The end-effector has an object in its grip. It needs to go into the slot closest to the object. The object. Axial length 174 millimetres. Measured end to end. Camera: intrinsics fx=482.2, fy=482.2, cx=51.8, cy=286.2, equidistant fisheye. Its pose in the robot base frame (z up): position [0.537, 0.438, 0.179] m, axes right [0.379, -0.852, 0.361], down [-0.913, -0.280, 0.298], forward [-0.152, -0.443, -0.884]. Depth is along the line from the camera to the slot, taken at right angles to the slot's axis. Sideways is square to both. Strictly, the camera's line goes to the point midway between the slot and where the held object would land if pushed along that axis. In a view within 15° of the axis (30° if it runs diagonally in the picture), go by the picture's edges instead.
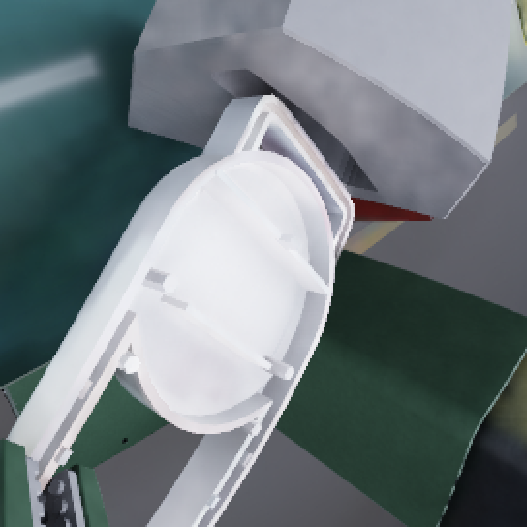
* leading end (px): [303, 152]
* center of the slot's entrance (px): [309, 137]
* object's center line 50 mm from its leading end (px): [217, 334]
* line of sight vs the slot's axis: 71 deg
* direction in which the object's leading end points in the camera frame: [0.49, -0.87, 0.03]
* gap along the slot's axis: 6.4 mm
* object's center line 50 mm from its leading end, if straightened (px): [226, 339]
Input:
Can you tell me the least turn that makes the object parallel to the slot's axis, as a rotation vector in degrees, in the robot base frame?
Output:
[0, -6, 11]
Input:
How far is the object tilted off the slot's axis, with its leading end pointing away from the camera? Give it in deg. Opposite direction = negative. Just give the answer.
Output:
12
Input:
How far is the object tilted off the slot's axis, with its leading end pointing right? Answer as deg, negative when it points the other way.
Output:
3
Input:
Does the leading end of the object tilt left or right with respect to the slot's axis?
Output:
right
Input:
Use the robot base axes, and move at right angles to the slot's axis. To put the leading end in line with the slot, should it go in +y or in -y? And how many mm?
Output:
-y, 4.6 mm
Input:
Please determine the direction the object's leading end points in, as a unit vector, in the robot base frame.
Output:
[0.98, -0.19, -0.11]
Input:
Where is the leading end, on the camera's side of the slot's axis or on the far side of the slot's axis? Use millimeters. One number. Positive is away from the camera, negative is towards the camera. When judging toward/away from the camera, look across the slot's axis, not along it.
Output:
-5.9
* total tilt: 13 deg
